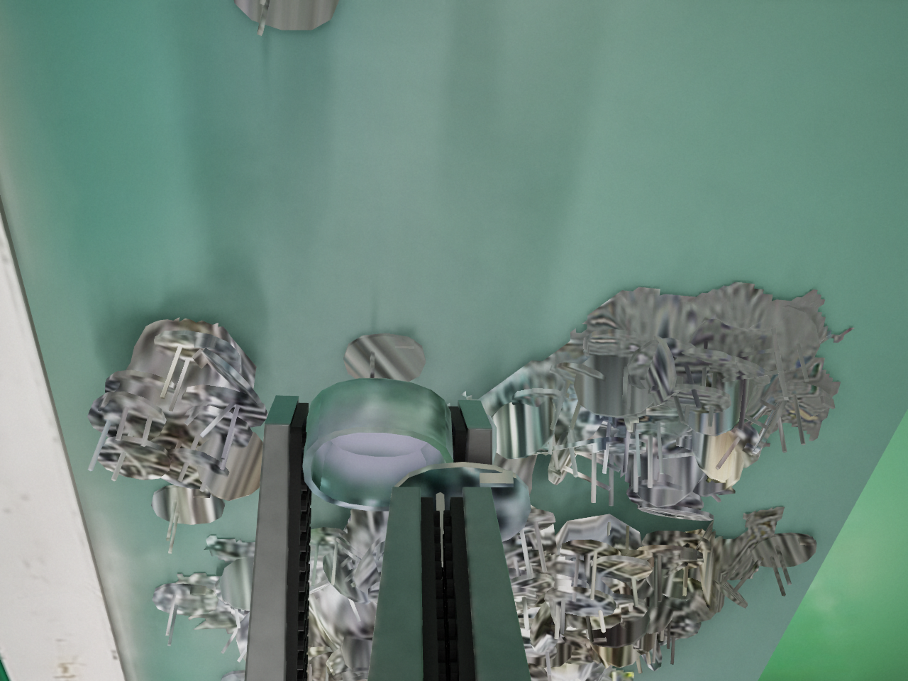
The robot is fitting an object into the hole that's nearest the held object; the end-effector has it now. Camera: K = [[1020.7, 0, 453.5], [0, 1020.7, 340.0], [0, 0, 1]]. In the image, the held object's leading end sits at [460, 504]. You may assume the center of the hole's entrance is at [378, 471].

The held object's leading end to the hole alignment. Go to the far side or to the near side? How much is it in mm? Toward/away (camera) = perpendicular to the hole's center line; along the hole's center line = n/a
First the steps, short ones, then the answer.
Leading end at [460, 504], hole at [378, 471]
Gap along the axis ≈ 9.9 mm
Pushed straight in, it lands at [457, 459]
Its miss has a component of 9.0 px to the near side
Scale that way ≈ 3.65 px/mm
Offset = 9.0 / 3.65 = 2.5 mm
Answer: 2.5 mm to the far side

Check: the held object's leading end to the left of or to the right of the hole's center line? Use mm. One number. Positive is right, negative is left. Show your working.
Leading end at [460, 504], hole at [378, 471]
Gap along the axis ≈ 9.9 mm
Pushed straight in, it lands at [457, 459]
Its miss has a component of 79.9 px right
Scale that way ≈ 5.6 px/mm
Offset = 79.9 / 5.6 = 14.3 mm
Answer: 14.3

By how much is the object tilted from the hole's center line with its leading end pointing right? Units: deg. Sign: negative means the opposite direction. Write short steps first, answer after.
Leading end at [460, 504]
10 mm back along its center line: [462, 549]
If it were straight, that would be at [463, 552]
The difference has a component of 0.9 px left
At about 6.11 px/mm, that's 0.9 / 6.11 = 0.1 mm
Its rear end leans asin(0.1 / 10) = 1° that way, so its leading end points right
Answer: 1

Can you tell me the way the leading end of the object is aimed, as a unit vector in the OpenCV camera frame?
[-0.03, -0.61, 0.79]

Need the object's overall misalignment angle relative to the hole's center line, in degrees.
5
